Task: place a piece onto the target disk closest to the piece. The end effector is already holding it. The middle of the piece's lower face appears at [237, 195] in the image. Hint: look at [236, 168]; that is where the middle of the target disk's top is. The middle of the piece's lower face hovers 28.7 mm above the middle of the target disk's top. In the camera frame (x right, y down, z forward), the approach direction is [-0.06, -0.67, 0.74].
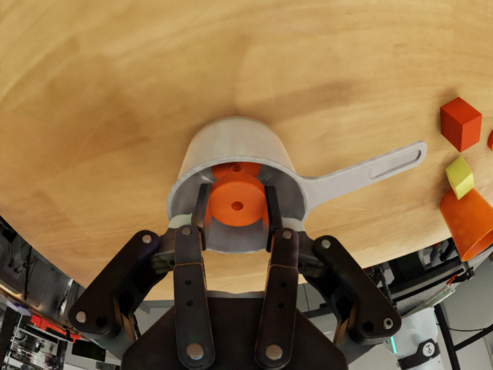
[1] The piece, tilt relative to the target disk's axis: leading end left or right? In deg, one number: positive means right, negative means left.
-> 3
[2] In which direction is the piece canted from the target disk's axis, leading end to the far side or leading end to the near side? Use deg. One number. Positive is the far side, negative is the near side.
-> 6
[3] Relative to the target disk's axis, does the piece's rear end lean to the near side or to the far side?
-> near side
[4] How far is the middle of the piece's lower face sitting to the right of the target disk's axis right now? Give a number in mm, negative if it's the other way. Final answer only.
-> 0.1
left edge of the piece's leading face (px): [209, 196]
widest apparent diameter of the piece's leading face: 57 px
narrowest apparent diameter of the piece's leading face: 44 px
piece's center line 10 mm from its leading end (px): [237, 206]
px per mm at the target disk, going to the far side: 1.1
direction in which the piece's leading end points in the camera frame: [-0.01, -0.59, 0.81]
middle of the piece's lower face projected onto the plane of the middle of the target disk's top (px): [236, 168]
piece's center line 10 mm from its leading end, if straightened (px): [238, 207]
